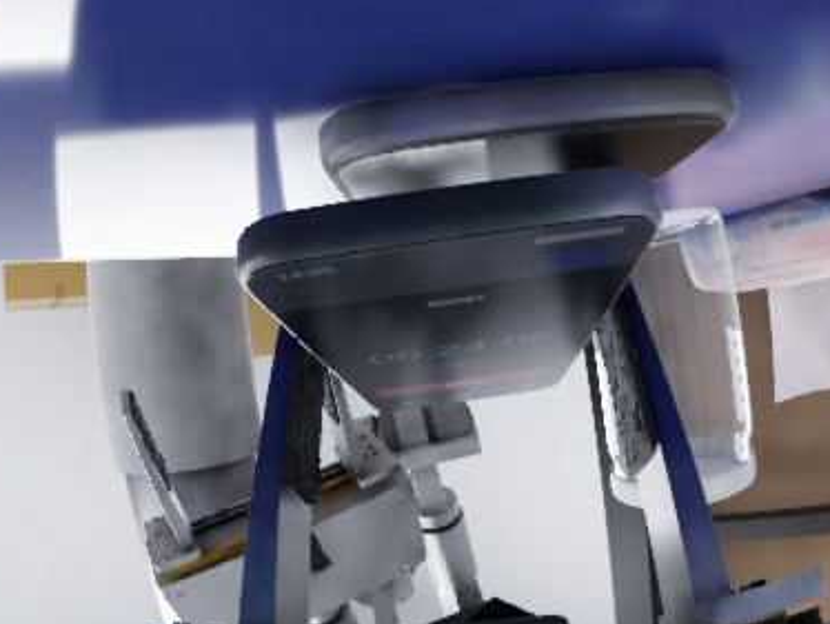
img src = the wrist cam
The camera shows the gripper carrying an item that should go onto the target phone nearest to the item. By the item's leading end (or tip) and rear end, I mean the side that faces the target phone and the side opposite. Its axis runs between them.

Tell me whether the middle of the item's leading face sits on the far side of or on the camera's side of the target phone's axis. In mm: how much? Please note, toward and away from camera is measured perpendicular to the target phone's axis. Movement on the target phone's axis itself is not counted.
Hard to tell from this view: probably between 18.0 mm to the camera's side and 3.0 mm to the camera's side. A closer look or another angle would help.

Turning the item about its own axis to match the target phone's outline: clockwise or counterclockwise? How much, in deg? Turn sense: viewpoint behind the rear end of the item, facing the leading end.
Clockwise, 1 degree

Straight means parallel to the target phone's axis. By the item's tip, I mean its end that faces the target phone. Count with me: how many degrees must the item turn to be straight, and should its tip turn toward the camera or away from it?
18 degrees, toward the camera.

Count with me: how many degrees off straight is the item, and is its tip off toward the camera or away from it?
18 degrees, away from the camera.

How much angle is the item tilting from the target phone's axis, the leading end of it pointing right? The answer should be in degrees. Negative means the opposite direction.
-1

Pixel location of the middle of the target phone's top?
[505, 219]

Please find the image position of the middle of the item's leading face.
[458, 324]

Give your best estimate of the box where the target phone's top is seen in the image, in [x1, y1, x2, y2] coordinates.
[312, 112, 758, 266]

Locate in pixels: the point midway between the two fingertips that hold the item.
[457, 305]

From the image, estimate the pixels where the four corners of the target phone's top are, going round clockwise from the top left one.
[312, 161], [758, 112], [573, 240], [397, 266]

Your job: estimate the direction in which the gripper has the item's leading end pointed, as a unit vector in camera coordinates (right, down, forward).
[-0.14, -0.91, 0.38]

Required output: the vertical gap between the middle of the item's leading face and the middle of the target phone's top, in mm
29.1 mm

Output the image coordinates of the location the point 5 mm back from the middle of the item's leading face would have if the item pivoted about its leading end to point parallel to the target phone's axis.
[460, 341]

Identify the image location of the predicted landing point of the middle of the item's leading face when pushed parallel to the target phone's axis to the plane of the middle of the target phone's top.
[443, 225]

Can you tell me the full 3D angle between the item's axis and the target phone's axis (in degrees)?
18 degrees
